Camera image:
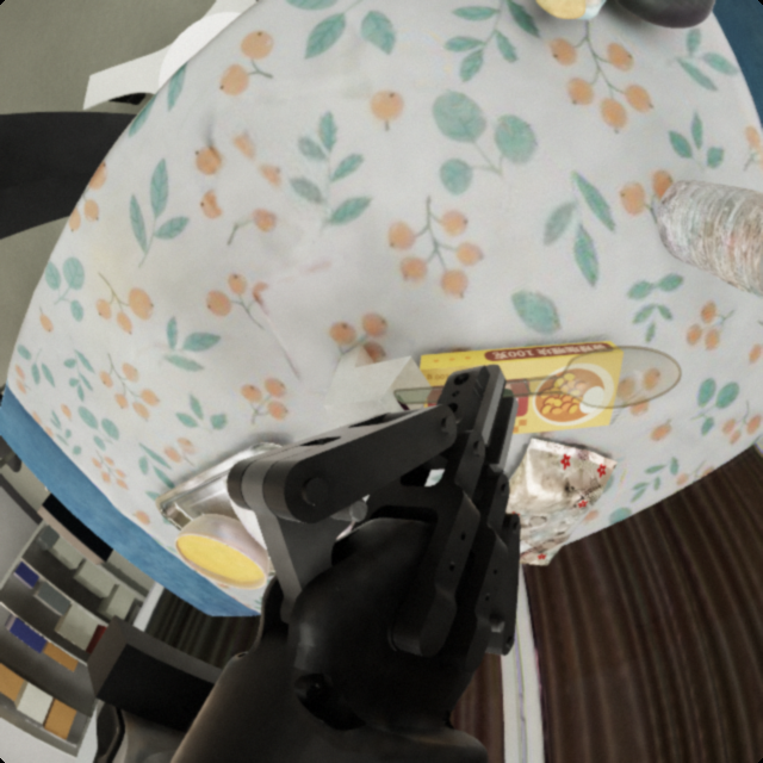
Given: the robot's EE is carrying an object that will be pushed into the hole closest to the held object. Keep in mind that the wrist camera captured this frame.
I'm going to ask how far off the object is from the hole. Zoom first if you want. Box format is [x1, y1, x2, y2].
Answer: [350, 350, 470, 470]
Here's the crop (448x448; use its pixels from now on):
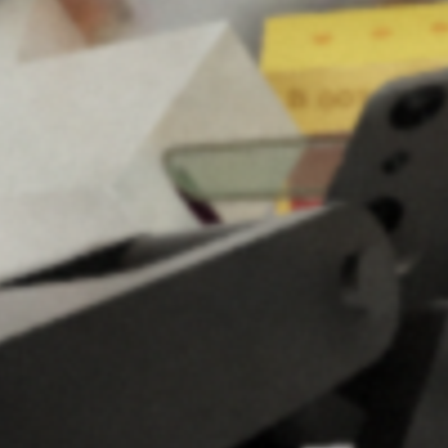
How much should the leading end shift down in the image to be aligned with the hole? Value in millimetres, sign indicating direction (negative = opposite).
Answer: +4.7
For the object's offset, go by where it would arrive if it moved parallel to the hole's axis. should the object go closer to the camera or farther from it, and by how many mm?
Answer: farther from the camera, 5.8 mm
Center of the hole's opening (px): (201, 208)
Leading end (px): (169, 176)
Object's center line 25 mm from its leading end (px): (313, 164)
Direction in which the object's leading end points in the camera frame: [-0.68, 0.09, 0.72]
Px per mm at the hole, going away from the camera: 5.0
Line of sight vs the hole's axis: 46°
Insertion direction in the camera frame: [-0.67, 0.11, 0.73]
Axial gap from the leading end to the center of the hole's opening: 0.2 mm
